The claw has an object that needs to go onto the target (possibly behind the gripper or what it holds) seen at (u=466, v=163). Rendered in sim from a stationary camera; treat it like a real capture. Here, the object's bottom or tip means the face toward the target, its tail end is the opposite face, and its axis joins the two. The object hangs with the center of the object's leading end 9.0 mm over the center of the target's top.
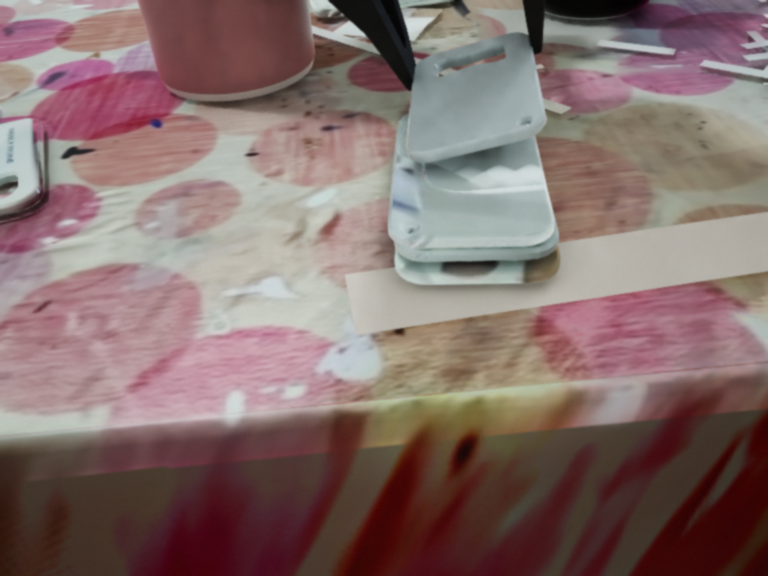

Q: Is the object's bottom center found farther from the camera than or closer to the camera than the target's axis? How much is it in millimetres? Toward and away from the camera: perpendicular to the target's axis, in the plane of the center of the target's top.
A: farther, 29.9 mm
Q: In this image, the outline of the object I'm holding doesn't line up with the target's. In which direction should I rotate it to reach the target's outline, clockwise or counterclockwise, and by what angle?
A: Counterclockwise, 2°.
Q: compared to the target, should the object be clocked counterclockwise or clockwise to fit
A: counterclockwise
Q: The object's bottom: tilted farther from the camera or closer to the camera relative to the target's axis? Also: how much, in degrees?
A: farther, 2°
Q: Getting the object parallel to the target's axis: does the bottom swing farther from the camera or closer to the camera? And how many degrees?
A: closer, 2°
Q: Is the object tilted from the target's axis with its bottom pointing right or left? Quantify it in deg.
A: right, 14°
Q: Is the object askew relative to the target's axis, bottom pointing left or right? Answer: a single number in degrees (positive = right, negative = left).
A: +14
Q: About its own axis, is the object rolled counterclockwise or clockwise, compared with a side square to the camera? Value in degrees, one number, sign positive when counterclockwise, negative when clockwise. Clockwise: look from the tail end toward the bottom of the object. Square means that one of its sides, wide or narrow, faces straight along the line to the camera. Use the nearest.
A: -5
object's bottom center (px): (474, 97)
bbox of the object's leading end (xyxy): [407, 37, 550, 169]
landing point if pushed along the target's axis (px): (473, 121)
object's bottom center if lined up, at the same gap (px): (466, 138)
